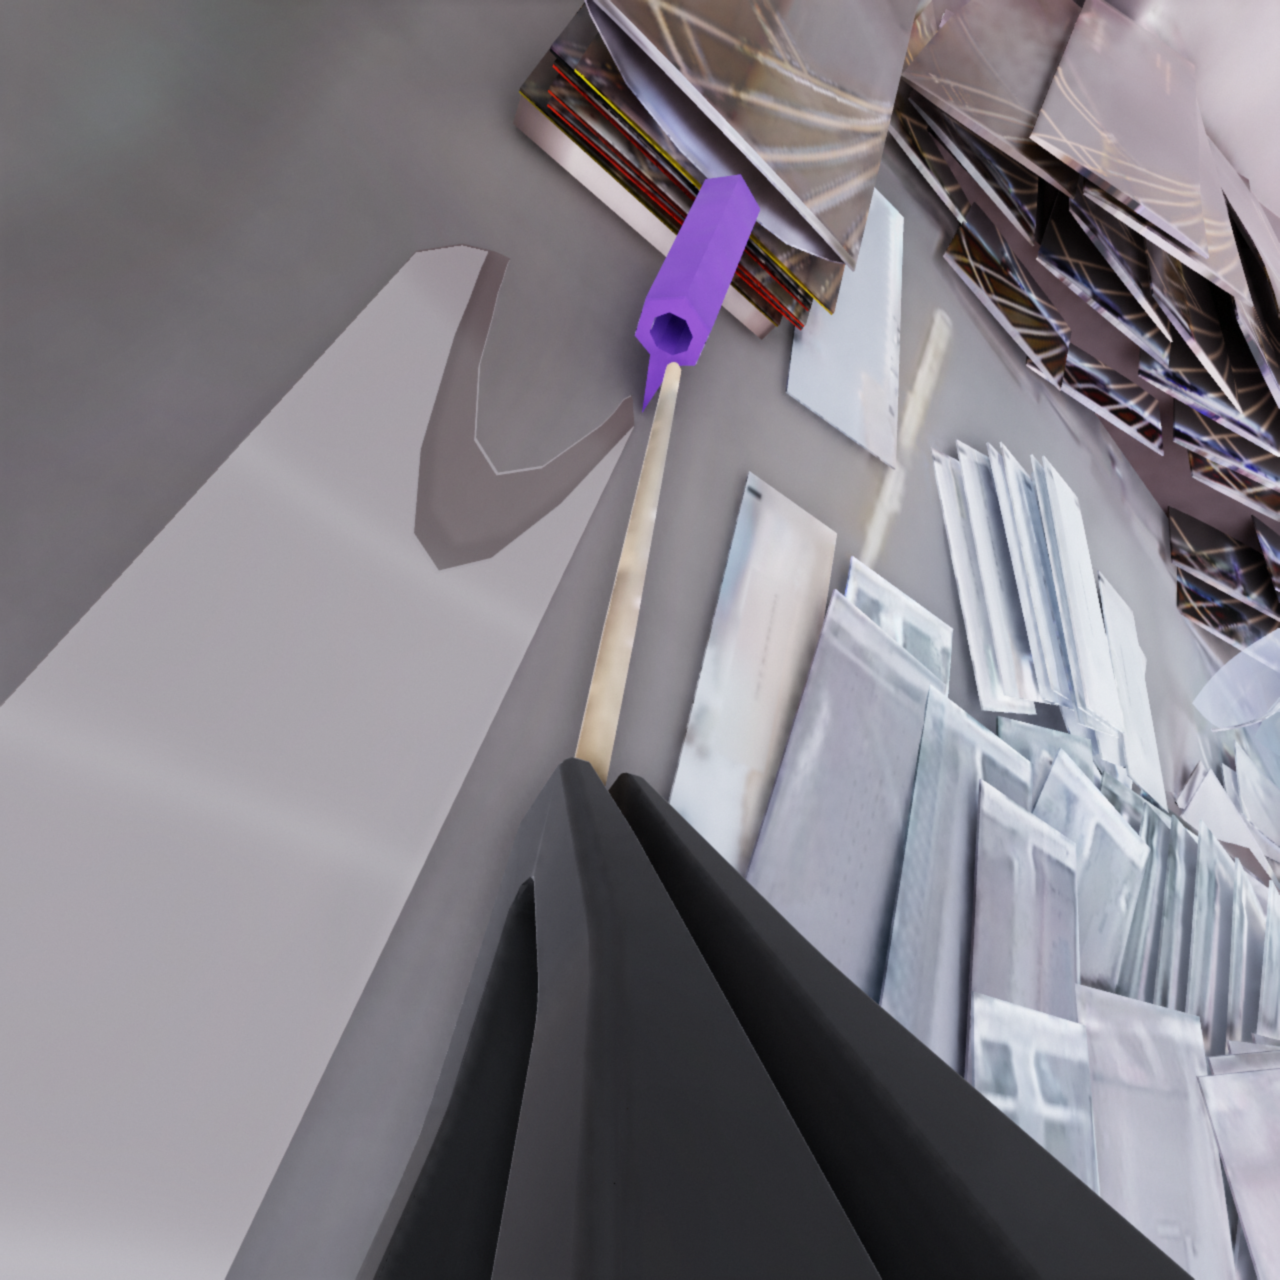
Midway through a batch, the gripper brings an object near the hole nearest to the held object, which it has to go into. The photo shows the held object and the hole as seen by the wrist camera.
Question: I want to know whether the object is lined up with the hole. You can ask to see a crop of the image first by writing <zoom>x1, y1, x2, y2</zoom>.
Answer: <zoom>550, 290, 750, 490</zoom>
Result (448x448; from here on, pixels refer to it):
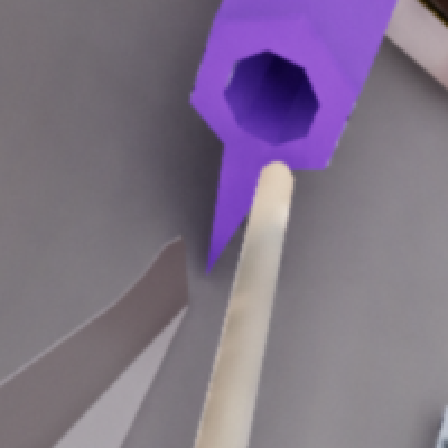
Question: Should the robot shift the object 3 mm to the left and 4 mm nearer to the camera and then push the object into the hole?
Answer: No. Swing the object's tail end 7.9° to the left and 2.7° further from the camera, pivoting on its leading end. Then make that move, and guide it straight in.
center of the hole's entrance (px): (271, 99)
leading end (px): (278, 171)
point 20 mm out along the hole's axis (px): (200, 256)
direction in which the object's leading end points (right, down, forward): [0.17, -0.90, 0.41]
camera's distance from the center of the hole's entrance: 12.2 cm
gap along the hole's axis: 3 mm
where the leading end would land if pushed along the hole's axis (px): (286, 151)
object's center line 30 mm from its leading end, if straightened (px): (172, 416)
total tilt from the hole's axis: 8.4°
